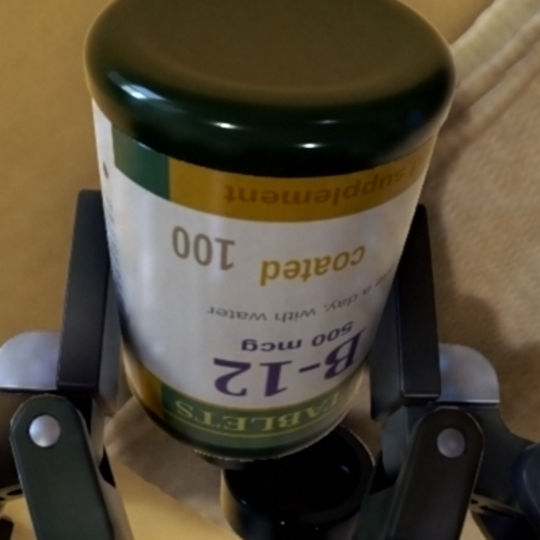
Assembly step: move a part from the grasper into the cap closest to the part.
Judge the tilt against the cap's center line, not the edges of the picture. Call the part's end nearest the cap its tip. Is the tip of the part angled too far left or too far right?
Too far left
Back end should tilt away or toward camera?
away
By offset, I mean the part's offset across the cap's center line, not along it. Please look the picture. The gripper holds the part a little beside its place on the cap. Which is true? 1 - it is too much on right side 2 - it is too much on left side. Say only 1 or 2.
2
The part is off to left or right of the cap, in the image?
Left
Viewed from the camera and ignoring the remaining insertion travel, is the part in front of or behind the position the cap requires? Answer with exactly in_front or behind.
behind
